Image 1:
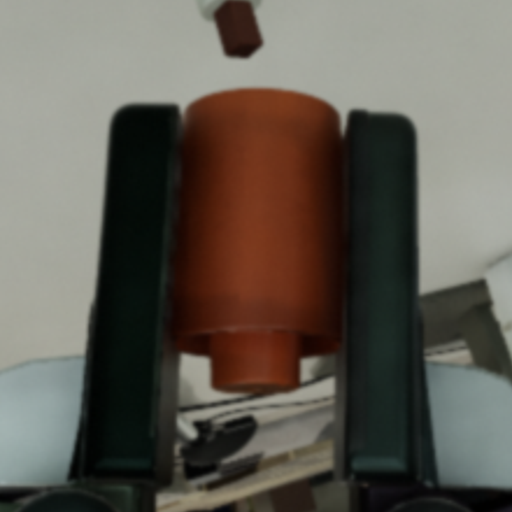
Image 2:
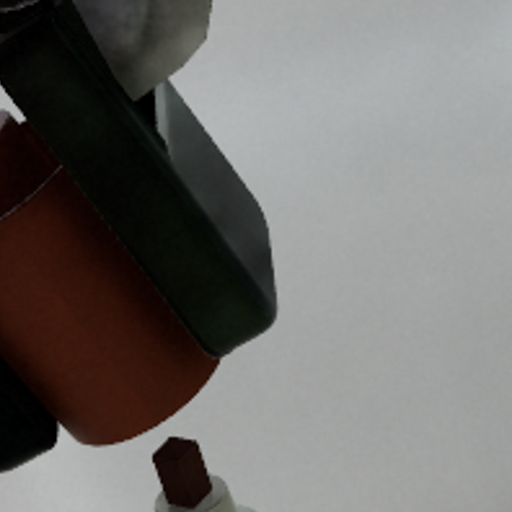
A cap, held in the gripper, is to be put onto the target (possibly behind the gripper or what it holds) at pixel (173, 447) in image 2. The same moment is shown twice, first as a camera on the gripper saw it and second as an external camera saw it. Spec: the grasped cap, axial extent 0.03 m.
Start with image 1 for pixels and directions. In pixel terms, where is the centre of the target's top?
(244, 51)
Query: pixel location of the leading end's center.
(262, 117)
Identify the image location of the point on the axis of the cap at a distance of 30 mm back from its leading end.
(255, 387)
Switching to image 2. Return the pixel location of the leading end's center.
(148, 379)
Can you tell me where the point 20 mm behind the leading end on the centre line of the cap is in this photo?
(30, 225)
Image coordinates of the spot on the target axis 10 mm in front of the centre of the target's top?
(145, 364)
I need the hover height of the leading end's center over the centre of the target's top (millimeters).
8.5 mm
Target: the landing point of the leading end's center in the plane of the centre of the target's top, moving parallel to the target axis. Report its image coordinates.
(171, 449)
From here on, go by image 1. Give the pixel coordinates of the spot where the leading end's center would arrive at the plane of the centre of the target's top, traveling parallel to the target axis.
(243, 53)
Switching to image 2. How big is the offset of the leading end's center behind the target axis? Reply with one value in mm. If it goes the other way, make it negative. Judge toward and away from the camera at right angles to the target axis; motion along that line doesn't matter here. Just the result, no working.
-0.3
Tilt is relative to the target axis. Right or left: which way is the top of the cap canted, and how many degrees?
Left, 16 degrees
